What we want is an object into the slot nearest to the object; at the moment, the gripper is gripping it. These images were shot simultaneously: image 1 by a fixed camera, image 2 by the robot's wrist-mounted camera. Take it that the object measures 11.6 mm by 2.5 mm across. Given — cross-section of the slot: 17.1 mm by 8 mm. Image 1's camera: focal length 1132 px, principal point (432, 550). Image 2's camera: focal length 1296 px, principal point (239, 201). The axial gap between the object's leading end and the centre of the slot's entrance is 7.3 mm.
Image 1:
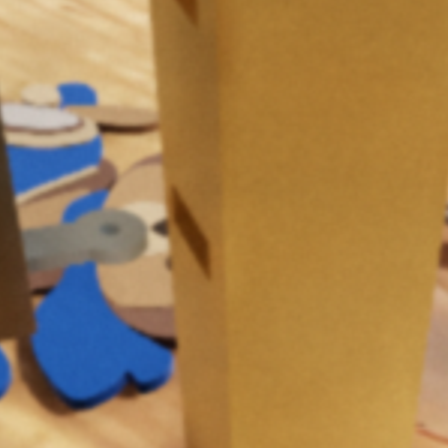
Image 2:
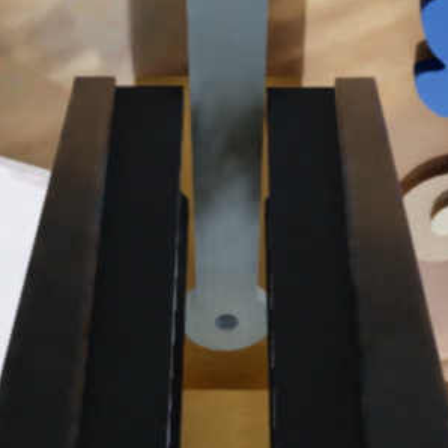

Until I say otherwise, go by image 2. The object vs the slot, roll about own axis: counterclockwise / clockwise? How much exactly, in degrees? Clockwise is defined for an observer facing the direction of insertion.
counterclockwise, 2°
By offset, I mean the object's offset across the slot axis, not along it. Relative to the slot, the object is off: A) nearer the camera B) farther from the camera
A
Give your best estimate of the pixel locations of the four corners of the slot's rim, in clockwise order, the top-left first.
(163, 344), (285, 345), (287, 390), (160, 389)
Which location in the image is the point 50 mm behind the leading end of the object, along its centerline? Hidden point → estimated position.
(227, 41)
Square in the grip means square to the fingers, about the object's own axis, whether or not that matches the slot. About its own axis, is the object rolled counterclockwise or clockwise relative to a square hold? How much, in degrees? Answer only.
counterclockwise, 2°
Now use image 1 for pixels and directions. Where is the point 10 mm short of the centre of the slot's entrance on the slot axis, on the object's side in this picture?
(131, 244)
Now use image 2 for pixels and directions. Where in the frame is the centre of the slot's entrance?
(224, 367)
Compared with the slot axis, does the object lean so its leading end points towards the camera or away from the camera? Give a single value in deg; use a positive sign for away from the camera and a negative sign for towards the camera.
1
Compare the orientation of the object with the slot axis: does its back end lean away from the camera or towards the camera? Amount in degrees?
towards, 1°
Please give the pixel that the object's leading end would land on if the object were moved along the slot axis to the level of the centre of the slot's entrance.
(226, 378)
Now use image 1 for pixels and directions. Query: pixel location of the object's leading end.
(146, 229)
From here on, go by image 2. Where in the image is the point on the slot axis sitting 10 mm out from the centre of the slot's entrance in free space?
(224, 318)
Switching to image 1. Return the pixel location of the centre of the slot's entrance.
(191, 232)
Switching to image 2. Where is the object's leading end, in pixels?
(226, 343)
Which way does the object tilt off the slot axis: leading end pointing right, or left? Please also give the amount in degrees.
0°
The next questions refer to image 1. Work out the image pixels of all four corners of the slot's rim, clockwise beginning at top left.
(171, 181), (208, 242), (210, 283), (174, 222)
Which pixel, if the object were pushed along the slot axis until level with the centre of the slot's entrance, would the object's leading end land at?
(189, 221)
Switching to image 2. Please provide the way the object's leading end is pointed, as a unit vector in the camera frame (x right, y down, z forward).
[-0.01, 0.71, 0.70]
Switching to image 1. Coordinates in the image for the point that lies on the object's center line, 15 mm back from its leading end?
(52, 246)
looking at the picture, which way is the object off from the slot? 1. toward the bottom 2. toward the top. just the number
2
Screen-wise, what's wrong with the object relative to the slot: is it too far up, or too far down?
It's too far up on the screen.
